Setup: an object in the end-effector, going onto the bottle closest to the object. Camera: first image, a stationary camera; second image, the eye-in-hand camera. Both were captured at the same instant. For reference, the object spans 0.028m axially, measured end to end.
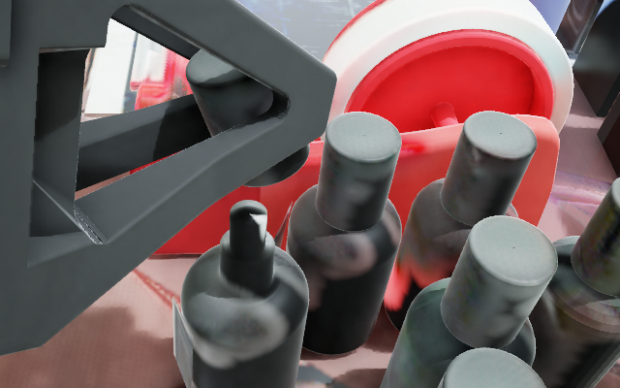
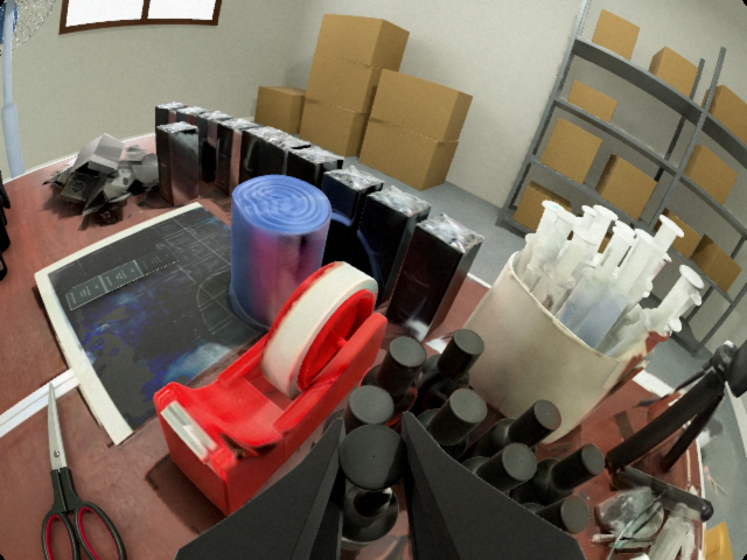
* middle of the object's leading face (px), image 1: (268, 158)
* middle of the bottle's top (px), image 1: (248, 213)
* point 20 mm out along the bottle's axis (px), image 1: (250, 150)
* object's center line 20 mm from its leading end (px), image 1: (243, 89)
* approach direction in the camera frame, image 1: [-0.09, 0.70, 0.71]
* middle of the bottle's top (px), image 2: (380, 493)
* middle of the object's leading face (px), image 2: (373, 465)
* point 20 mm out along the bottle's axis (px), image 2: (396, 480)
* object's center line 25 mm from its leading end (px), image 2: (373, 457)
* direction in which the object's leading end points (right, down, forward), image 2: [0.00, 0.63, 0.78]
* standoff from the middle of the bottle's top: 9.6 mm
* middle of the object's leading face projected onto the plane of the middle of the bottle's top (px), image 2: (368, 472)
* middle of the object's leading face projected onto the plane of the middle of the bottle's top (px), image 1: (266, 186)
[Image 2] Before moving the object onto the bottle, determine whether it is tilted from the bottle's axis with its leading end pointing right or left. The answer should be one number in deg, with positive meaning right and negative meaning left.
+14
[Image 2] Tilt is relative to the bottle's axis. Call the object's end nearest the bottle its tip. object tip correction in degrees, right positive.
-14
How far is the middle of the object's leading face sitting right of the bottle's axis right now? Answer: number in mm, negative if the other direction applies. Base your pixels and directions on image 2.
-5.1
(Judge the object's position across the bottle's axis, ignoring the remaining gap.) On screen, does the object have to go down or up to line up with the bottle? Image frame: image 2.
Down
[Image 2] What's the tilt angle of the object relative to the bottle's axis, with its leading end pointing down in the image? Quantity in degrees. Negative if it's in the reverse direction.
-13
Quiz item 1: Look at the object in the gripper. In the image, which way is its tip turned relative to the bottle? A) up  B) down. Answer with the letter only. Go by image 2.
A
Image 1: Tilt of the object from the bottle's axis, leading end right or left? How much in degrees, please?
right, 19 degrees
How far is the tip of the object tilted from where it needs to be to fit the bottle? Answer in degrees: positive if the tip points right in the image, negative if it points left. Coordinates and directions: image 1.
+19°
